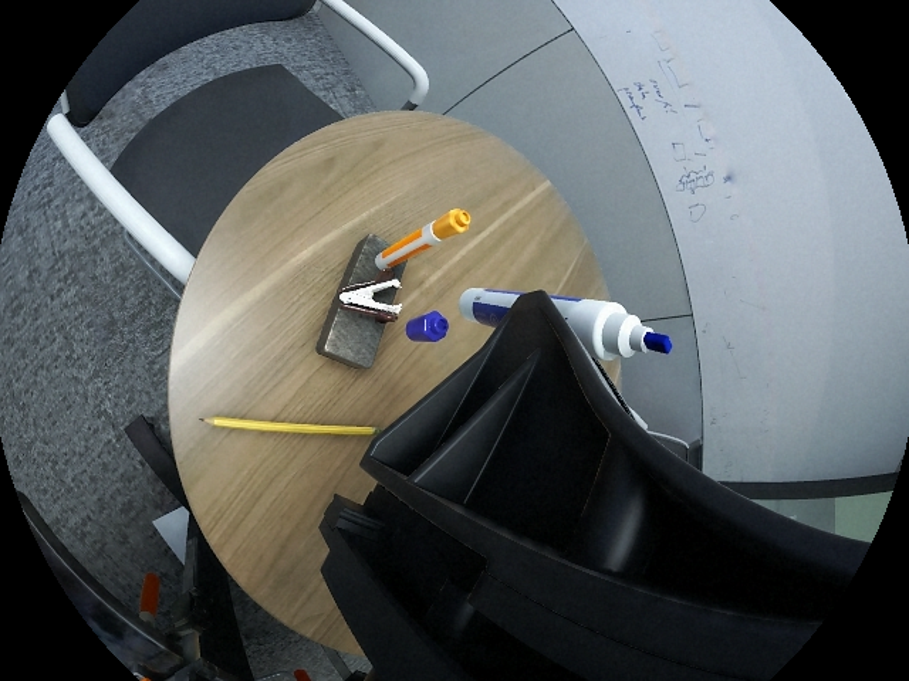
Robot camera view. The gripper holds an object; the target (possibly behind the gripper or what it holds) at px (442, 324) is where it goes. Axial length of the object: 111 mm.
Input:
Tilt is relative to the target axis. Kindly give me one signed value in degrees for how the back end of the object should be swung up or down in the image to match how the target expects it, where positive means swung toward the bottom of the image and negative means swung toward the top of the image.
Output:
-11.2°
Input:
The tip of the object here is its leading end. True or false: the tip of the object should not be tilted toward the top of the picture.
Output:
True
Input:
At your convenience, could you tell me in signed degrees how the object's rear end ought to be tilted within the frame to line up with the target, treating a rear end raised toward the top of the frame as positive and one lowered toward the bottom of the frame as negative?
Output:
+11.2°
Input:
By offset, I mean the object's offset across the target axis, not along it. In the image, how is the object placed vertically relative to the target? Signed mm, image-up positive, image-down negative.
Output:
+8 mm
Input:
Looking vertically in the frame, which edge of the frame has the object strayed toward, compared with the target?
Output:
The top edge
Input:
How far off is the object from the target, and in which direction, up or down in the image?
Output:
8 mm up
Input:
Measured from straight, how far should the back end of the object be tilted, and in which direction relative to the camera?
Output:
20.3°, away from the camera
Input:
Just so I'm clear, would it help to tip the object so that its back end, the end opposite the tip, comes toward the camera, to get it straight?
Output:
No
